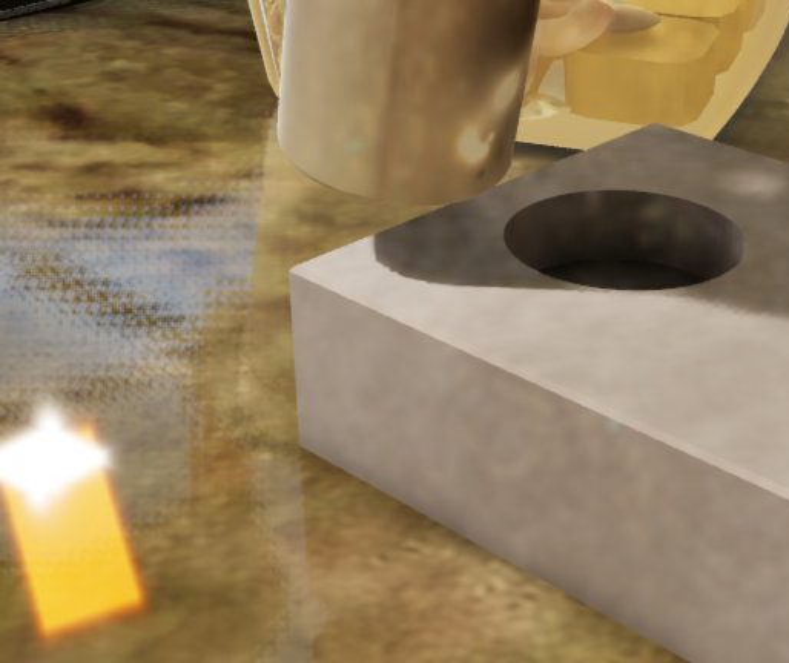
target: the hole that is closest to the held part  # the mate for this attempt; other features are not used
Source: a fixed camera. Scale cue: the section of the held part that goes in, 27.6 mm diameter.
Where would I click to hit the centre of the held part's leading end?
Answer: (395, 146)
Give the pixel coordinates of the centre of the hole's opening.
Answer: (625, 236)
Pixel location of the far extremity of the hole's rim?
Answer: (618, 189)
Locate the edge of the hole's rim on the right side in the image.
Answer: (746, 239)
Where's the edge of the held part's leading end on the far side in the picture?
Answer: (406, 92)
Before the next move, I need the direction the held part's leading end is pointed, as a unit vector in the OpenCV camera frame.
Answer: [-0.19, 0.79, 0.58]
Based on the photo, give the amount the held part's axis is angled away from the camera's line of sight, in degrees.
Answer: 60
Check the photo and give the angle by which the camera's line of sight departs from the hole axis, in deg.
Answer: 66
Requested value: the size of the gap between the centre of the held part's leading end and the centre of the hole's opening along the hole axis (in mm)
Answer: 12
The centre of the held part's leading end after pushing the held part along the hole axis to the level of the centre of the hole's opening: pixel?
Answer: (397, 238)
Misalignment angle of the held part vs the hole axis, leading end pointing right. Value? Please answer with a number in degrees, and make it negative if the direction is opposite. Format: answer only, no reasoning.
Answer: -8
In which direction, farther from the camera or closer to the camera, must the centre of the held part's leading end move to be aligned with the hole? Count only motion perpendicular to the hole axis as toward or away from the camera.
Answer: Farther
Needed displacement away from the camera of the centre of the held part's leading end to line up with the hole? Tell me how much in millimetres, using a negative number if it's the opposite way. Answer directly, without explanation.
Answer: 2
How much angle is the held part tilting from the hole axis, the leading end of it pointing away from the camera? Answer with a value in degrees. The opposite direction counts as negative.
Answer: 9
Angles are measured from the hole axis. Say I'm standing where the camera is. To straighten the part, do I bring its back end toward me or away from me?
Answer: Away
